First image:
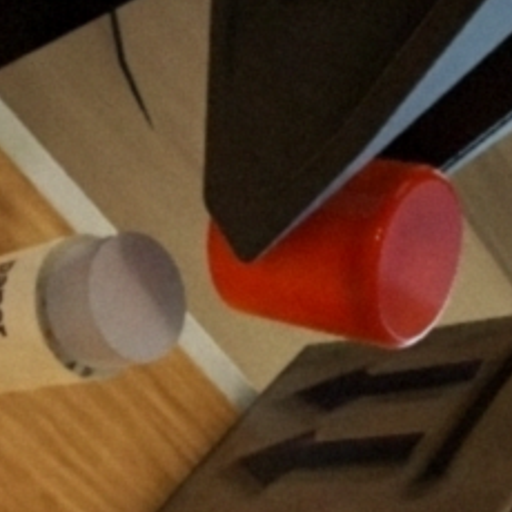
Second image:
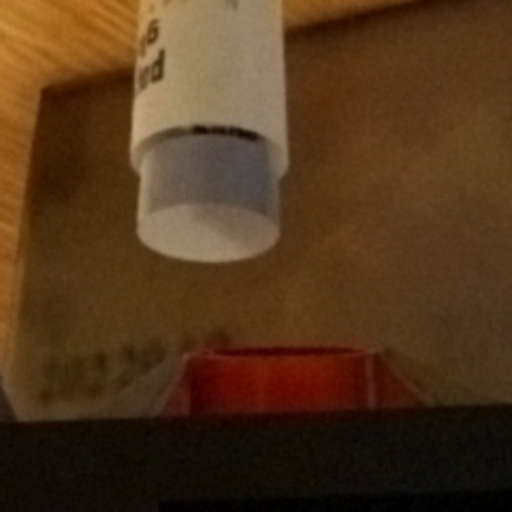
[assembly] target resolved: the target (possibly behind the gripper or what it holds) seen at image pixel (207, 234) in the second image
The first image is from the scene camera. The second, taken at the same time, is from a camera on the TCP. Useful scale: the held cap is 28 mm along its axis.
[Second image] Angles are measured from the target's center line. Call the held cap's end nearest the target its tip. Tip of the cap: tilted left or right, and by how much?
Left by 1.8°
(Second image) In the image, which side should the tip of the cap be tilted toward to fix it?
Right
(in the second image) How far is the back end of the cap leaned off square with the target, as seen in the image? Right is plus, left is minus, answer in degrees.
1.8°
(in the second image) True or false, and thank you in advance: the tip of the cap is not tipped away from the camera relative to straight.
True
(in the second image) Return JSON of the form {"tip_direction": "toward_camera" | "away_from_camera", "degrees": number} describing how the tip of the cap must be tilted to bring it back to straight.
{"tip_direction": "away_from_camera", "degrees": 19.9}
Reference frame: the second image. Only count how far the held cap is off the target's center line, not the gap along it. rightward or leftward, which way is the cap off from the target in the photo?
rightward
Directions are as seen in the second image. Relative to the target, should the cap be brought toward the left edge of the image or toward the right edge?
It should be brought toward the left edge.
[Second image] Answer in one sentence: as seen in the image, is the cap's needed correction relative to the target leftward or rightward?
Its needed correction is leftward.
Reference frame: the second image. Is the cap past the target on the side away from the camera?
No
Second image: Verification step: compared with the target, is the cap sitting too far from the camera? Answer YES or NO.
NO
